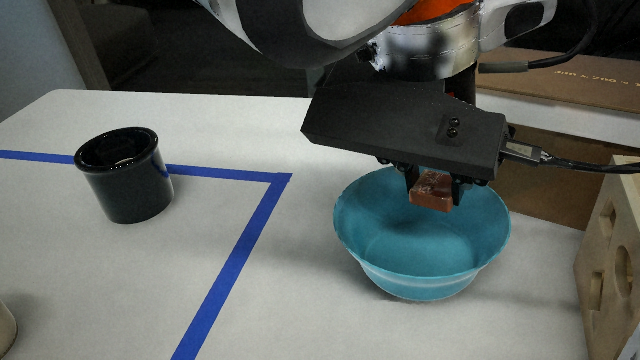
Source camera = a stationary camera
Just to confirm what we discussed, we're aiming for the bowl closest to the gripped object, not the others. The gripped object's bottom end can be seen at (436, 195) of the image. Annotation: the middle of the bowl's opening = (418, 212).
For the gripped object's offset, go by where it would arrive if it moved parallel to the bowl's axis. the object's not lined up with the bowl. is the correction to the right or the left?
to the left
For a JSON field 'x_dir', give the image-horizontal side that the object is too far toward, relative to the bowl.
right
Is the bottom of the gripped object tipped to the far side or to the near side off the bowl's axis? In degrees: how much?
1° to the far side
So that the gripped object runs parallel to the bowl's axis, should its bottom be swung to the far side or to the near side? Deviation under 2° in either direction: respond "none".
none
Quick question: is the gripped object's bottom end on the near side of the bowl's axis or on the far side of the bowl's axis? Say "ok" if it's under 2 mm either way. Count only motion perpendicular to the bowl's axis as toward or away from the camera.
far side
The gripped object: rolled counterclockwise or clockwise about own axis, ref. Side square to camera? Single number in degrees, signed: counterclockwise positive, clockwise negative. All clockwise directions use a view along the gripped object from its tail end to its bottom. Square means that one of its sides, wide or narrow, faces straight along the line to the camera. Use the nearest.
-17
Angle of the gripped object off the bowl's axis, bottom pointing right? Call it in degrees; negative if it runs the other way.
1
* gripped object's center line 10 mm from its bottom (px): (436, 188)
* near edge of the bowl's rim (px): (413, 277)
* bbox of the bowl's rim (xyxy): [335, 164, 508, 276]
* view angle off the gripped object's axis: 50°
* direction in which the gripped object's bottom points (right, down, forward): [0.11, 0.79, 0.60]
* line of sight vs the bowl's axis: 49°
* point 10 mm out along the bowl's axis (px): (419, 205)
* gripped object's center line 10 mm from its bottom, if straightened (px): (437, 188)
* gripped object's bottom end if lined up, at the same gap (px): (418, 210)
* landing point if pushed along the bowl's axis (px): (436, 198)
